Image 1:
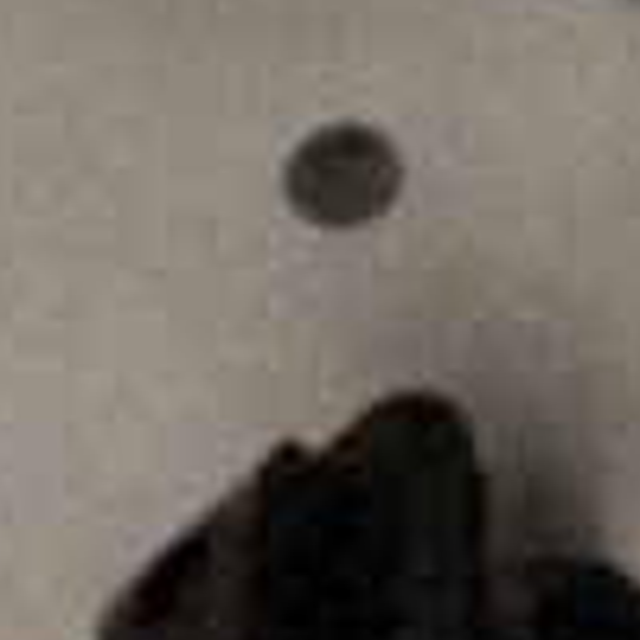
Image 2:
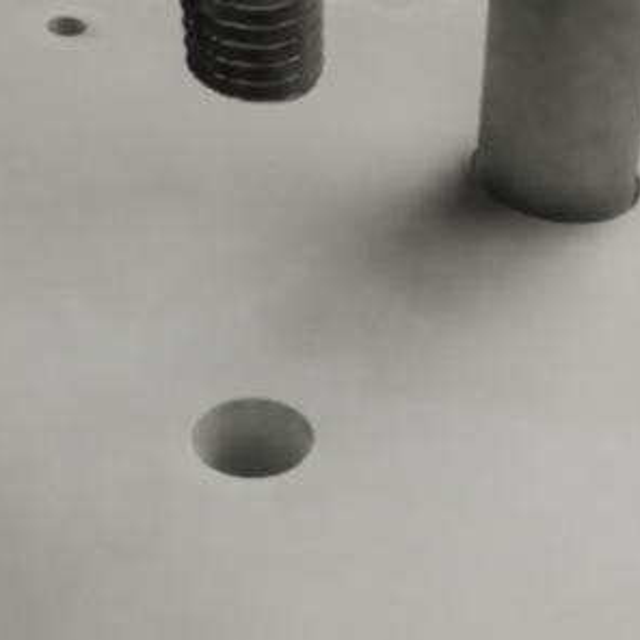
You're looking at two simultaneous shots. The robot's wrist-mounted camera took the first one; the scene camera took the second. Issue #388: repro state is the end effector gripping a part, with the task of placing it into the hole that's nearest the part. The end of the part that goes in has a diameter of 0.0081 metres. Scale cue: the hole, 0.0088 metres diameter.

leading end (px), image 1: [410, 440]
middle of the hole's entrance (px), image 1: [343, 177]
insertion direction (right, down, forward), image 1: [-0.11, -0.48, 0.87]
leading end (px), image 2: [256, 67]
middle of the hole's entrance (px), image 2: [252, 436]
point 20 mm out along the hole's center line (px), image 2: [237, 215]
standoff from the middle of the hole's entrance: 30 mm
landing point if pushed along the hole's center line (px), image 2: [274, 421]
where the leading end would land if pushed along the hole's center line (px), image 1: [350, 203]

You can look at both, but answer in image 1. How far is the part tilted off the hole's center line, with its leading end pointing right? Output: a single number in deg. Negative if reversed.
5

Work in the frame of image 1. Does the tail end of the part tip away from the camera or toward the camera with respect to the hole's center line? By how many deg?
5 degrees toward

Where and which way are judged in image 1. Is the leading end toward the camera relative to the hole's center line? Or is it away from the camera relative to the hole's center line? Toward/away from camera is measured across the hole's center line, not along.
away

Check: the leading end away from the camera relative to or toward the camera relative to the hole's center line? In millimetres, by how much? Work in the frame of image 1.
2 mm away
